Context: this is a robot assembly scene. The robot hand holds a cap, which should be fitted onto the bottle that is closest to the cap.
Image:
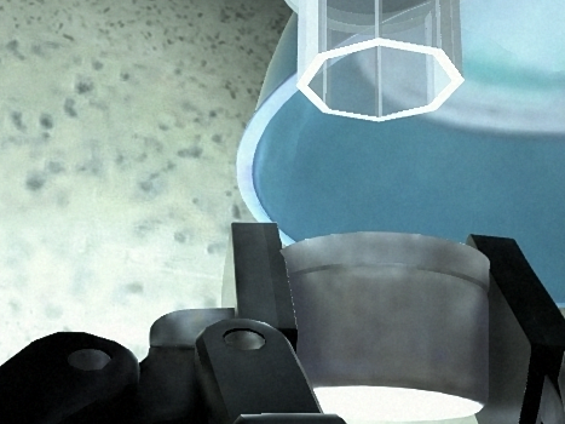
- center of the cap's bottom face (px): (379, 259)
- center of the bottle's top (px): (379, 83)
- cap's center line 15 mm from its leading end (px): (378, 358)
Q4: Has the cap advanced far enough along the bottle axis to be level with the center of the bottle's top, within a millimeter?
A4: no
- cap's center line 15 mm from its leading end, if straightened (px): (381, 355)
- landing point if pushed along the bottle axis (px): (376, 77)
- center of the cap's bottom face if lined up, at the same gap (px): (382, 264)
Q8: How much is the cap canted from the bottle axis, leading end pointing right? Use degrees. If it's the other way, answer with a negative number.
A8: 1.5
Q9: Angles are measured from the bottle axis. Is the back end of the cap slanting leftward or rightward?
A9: It slants leftward.
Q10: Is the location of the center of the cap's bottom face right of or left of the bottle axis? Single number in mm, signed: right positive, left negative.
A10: -0.4
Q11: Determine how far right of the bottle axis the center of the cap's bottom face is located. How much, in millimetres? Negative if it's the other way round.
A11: -0.4
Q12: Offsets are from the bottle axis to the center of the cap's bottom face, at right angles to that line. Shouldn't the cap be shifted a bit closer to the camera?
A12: No
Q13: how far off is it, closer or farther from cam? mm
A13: closer, 2.2 mm
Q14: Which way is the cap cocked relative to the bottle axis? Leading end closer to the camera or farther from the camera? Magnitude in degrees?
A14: 6.7 deg closer
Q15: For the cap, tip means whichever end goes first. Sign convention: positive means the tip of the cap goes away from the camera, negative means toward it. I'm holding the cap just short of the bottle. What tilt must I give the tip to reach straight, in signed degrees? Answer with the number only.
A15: 6.7
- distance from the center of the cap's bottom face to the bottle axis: 2.2 mm
